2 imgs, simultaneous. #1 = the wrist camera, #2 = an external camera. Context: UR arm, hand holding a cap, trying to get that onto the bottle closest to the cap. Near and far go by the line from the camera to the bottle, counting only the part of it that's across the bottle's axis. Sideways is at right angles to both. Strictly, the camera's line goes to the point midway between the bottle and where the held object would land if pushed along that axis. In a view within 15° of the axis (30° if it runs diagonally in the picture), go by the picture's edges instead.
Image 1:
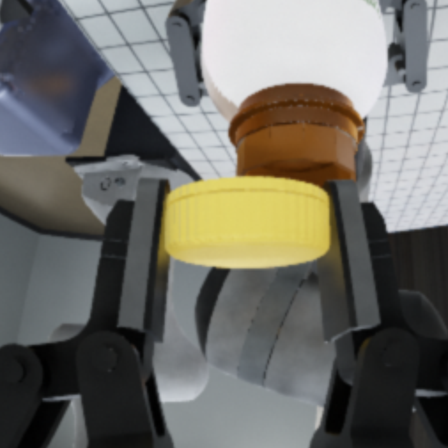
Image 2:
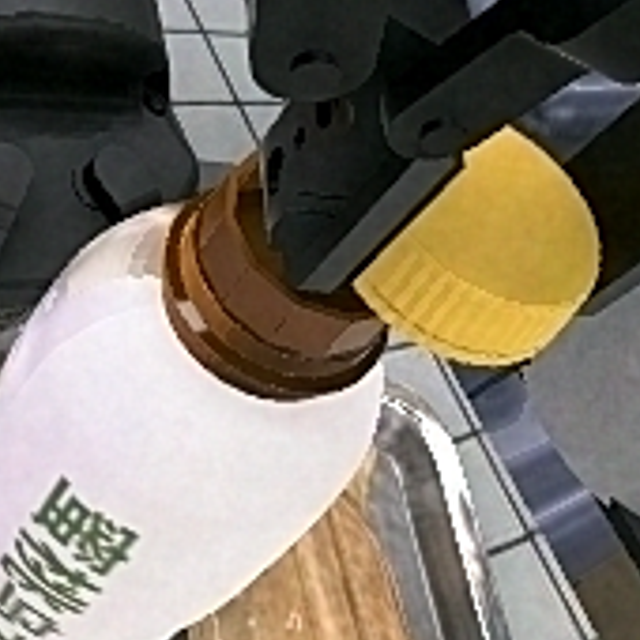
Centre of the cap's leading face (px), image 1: (247,203)
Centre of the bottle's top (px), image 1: (296,183)
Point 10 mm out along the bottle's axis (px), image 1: (296,217)
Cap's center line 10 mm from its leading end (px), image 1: (247,242)
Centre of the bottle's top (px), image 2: (326,227)
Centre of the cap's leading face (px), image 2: (447,253)
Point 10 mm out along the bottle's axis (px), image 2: (357,188)
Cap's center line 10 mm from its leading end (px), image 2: (480,212)
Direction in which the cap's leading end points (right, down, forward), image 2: [-0.47, 0.66, 0.59]
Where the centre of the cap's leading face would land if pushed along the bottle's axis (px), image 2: (414,289)
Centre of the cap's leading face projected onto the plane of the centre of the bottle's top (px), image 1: (249,167)
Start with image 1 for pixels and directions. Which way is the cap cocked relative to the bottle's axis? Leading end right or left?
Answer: Left
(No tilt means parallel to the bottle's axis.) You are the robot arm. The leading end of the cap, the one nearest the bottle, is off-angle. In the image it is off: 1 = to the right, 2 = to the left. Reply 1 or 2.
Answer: 2
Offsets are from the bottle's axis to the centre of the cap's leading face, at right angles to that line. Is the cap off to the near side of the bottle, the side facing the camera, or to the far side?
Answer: near
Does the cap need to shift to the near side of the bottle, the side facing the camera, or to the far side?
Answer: far
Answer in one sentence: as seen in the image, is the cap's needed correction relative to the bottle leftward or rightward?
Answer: Its needed correction is rightward.
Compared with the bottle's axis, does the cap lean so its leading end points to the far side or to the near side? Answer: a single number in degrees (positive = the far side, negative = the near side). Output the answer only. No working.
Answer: -2
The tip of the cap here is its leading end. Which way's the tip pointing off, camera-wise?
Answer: Toward the camera.
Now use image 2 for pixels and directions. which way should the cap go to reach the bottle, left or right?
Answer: left
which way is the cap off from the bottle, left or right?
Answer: right
